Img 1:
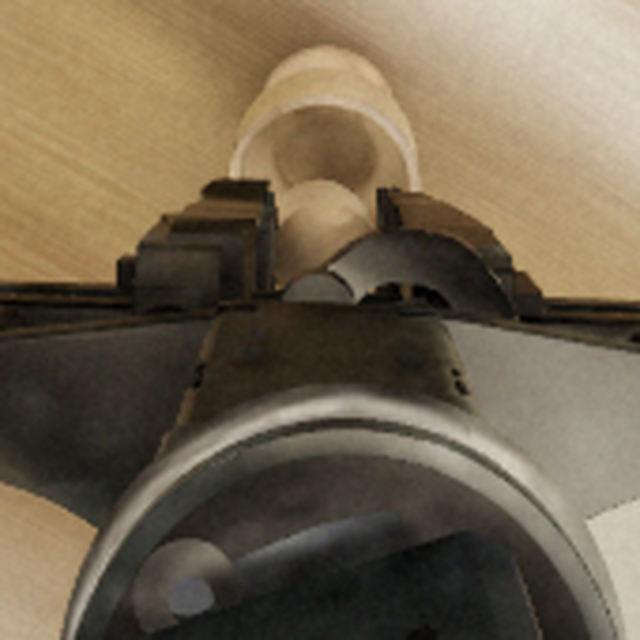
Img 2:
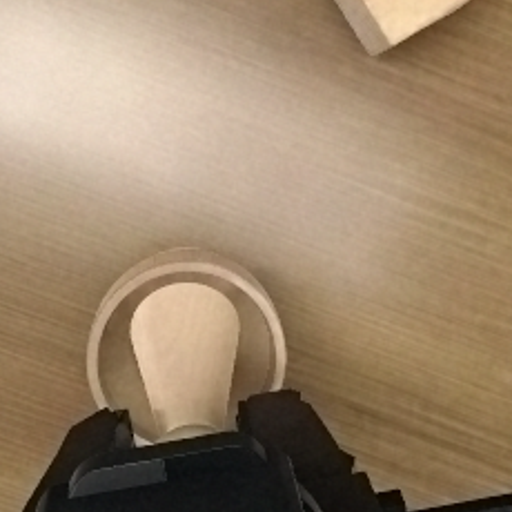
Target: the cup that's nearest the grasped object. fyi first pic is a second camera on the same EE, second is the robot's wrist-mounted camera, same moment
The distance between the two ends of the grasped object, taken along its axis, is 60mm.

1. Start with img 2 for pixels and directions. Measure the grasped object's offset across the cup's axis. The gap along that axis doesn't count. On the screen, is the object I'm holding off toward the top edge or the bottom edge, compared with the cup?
top

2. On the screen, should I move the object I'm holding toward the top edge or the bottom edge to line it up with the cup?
bottom

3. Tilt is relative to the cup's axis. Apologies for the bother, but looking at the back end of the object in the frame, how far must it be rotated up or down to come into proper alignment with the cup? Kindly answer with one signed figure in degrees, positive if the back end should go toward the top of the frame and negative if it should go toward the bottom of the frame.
+23°

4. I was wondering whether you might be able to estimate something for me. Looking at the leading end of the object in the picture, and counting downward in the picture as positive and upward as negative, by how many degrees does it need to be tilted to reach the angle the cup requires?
+23°
